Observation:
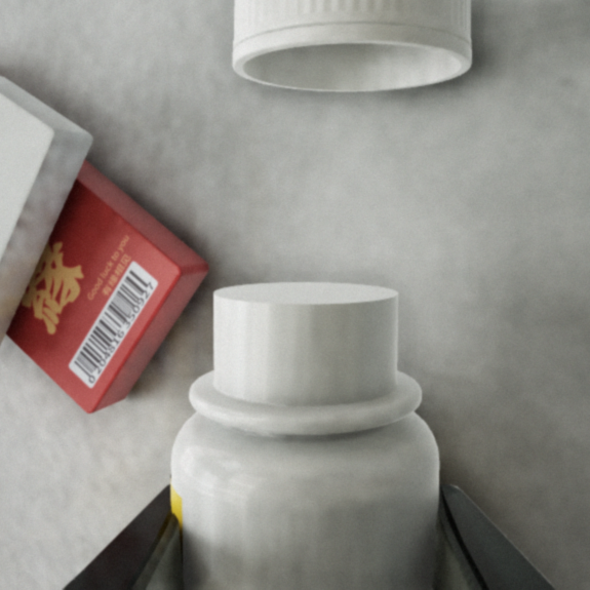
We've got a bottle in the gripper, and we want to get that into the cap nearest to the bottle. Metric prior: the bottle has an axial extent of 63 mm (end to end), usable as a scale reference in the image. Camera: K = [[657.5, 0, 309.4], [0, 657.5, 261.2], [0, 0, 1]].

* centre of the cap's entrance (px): (350, 70)
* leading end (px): (305, 291)
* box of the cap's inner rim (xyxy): [242, 43, 460, 90]
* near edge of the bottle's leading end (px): (302, 304)
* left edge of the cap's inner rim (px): (242, 70)
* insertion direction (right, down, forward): [0.00, -1.00, -0.08]
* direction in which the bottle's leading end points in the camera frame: [0.00, -1.00, -0.07]
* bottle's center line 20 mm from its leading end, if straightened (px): (305, 435)
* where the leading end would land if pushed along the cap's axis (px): (306, 63)
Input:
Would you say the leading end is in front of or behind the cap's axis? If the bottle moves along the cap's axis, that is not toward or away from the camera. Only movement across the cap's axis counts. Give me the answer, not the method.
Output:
in front
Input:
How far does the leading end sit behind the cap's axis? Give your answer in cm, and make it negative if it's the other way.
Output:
-0.43
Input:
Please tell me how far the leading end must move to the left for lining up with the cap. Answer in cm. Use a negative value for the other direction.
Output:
-0.60
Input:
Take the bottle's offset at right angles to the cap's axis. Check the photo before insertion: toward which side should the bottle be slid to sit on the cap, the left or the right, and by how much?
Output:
The right, 6.0 mm
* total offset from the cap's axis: 0.73 cm
